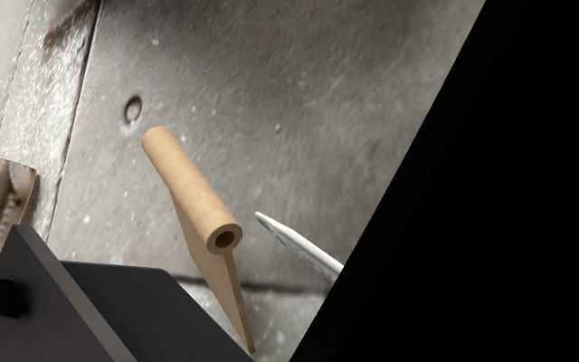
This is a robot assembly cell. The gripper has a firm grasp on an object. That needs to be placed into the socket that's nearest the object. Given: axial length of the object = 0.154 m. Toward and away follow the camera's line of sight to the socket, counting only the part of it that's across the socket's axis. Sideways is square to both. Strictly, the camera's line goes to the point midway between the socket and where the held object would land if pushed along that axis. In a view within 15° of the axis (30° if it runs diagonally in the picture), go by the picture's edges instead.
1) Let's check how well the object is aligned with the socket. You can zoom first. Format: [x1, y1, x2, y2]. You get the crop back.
[180, 150, 320, 290]
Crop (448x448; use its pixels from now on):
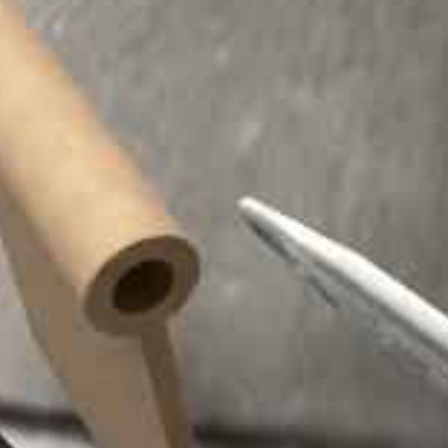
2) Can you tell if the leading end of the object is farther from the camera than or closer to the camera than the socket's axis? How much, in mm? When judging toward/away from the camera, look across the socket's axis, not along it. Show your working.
Leading end at (244, 206), socket at (143, 286)
Gap along the axis ≈ 1.5 mm
Pushed straight in, it lands at (236, 197)
Its miss has a component of 16.6 px closer to the camera
Scale that way ≈ 7.22 px/mm
Offset = 16.6 / 7.22 = 2.3 mm
So: closer, 2.3 mm
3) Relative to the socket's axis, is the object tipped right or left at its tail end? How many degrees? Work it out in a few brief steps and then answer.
Leading end at (244, 206)
20 mm back along its center line: (397, 317)
If it were straight, that would be at (353, 347)
The difference has a component of 53.6 px right
At about 11.78 px/mm, that's 53.6 / 11.78 = 4.6 mm
Its tail end leans asin(4.6 / 20) = 13° that way, so its leading end points left
So: right, 13 degrees
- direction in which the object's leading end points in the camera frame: [-0.69, -0.44, 0.58]
